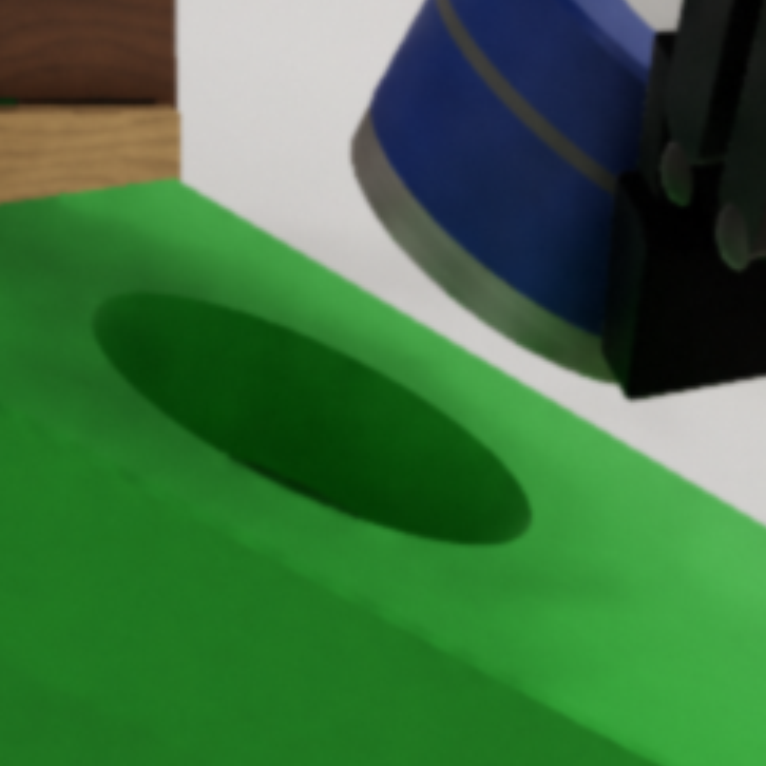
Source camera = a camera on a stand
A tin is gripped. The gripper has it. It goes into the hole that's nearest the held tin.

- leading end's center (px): x=527, y=251
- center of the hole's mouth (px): x=328, y=416
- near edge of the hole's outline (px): x=285, y=487
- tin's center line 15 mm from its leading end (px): x=608, y=129
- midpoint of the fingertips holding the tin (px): x=614, y=190
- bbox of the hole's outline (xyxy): [93, 292, 530, 545]
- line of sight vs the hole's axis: 71°
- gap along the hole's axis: 22 mm
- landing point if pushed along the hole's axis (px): x=432, y=441
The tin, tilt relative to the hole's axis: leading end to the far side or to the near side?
far side
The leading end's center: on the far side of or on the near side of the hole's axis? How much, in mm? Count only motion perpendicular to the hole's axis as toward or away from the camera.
8 mm to the far side
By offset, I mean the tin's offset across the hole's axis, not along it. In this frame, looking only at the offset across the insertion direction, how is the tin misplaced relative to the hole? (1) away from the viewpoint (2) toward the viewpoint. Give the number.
1
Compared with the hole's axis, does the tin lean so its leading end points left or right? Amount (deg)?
6° left
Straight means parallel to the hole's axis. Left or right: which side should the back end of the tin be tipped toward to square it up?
Left
